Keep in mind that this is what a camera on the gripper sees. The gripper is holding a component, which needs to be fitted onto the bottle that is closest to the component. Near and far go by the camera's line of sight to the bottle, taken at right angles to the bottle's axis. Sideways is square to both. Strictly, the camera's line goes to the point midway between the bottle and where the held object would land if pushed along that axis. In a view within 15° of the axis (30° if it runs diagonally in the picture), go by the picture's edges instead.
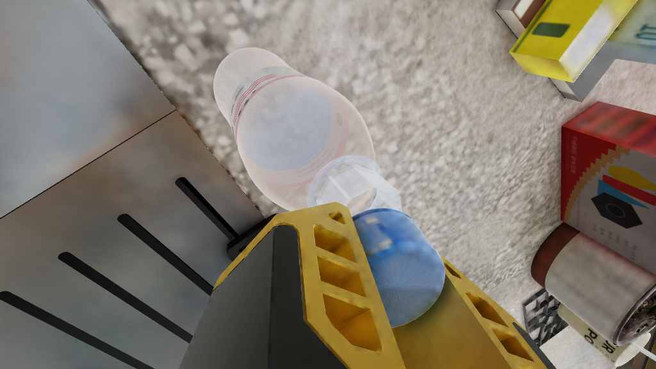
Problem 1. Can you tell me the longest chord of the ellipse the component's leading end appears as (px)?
99 px
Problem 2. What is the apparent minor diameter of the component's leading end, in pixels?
78 px
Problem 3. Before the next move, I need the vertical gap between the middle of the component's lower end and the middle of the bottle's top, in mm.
8 mm
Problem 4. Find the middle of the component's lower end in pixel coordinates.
[373, 250]
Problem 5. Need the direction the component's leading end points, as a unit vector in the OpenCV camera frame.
[-0.19, -0.41, 0.89]
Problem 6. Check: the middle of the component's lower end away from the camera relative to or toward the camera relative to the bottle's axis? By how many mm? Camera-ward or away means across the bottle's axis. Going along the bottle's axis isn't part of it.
Away, 4 mm
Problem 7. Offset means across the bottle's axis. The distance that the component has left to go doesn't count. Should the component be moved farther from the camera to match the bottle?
No
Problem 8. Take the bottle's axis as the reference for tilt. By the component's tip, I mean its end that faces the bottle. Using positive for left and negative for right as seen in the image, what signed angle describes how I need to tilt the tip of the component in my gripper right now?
6°
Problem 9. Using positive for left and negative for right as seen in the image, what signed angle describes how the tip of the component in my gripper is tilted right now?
-6°
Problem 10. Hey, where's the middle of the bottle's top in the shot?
[369, 219]
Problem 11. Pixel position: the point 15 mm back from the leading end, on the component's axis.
[390, 280]
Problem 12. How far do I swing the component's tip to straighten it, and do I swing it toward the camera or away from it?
10°, toward the camera
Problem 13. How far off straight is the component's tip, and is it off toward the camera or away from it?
10°, away from the camera
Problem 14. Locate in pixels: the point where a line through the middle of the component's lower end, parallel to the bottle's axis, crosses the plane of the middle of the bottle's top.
[363, 236]
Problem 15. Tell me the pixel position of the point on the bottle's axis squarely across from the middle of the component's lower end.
[381, 232]
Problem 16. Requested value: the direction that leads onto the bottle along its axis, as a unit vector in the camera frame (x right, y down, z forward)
[-0.38, -0.45, 0.80]
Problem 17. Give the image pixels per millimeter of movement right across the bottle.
3.0
